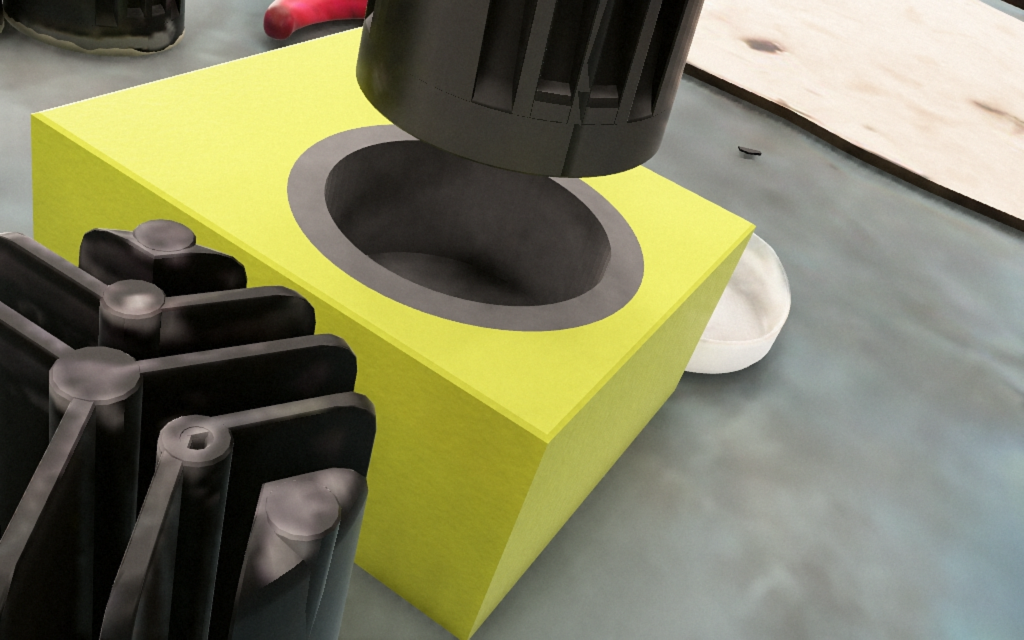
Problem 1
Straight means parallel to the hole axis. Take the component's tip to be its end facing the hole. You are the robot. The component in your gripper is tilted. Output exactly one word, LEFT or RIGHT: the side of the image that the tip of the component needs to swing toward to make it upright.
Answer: LEFT

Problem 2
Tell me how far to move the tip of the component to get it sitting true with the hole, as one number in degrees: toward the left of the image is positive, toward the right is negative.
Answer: 3°

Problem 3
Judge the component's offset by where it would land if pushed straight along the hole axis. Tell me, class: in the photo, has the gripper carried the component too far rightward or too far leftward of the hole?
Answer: It has carried it too far rightward.
